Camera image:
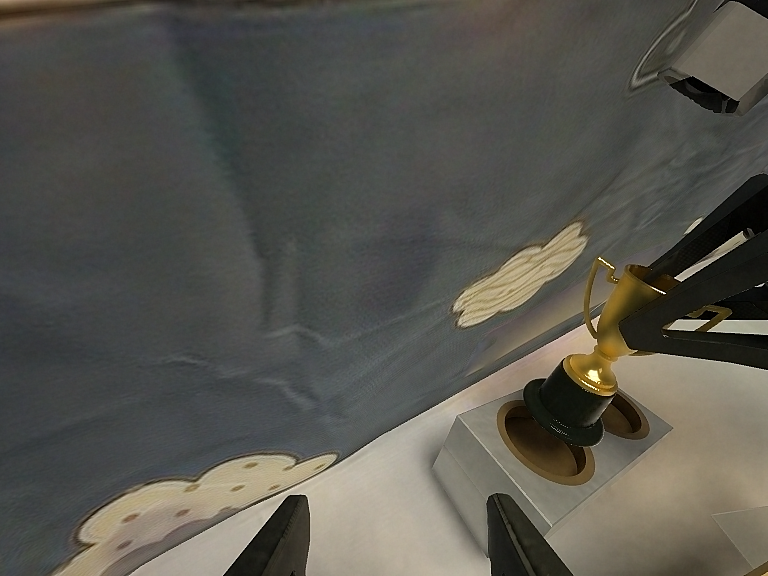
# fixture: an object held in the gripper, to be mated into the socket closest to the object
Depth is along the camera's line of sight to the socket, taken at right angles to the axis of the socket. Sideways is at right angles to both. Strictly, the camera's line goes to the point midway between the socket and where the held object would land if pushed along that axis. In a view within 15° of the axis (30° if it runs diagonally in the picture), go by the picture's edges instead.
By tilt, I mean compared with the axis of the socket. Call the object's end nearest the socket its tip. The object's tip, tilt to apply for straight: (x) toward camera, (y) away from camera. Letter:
x
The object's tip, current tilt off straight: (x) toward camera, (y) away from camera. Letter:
y
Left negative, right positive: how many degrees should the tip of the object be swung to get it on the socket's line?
2.6°
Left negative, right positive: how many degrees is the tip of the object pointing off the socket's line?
-2.6°
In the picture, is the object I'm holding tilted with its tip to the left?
Yes
